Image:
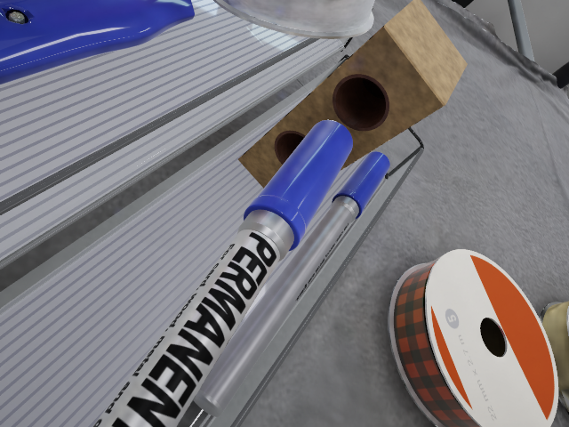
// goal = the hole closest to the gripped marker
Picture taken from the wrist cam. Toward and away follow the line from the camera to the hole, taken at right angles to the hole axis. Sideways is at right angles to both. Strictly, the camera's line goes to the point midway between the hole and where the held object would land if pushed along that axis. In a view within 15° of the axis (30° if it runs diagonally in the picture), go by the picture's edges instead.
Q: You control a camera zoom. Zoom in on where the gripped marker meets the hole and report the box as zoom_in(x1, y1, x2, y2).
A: zoom_in(200, 30, 450, 280)
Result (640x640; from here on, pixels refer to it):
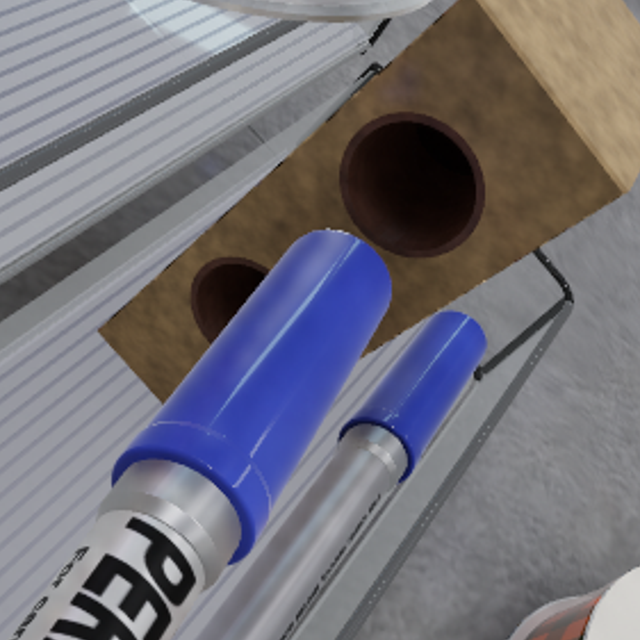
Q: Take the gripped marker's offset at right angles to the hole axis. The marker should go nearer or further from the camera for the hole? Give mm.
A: Nearer, 7 mm.
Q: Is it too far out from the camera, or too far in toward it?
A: Too far out from the camera, 7 mm.
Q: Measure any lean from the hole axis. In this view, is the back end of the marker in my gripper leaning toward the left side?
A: No
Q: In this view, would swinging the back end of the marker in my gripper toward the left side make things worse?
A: No
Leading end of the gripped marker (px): (337, 279)
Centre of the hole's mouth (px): (409, 188)
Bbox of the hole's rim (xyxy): [347, 121, 476, 250]
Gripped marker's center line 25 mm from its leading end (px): (263, 388)
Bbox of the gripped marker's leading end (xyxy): [284, 227, 393, 328]
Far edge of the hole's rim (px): (371, 232)
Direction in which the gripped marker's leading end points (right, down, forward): [0.43, -0.64, 0.64]
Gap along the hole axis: 18 mm
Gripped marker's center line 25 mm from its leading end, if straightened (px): (252, 377)
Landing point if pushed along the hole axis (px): (387, 222)
